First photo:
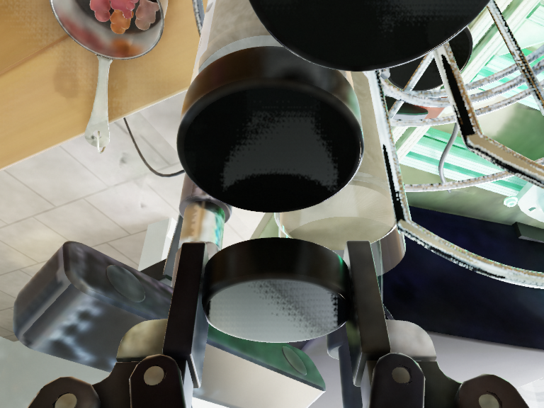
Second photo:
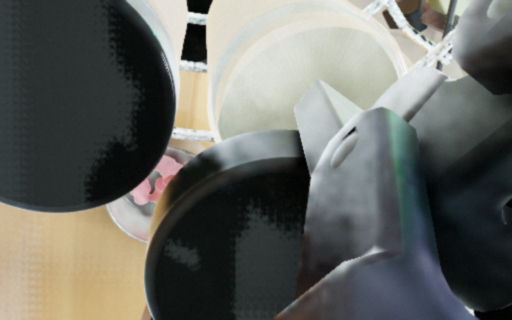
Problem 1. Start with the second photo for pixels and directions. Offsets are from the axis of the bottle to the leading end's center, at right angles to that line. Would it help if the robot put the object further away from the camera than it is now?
No
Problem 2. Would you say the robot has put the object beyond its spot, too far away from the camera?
Yes
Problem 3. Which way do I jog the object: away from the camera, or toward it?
toward
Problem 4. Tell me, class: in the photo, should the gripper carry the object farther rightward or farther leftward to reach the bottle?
It should carry it farther rightward.
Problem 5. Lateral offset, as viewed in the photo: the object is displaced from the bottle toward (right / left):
Left
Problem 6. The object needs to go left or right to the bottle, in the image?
Right
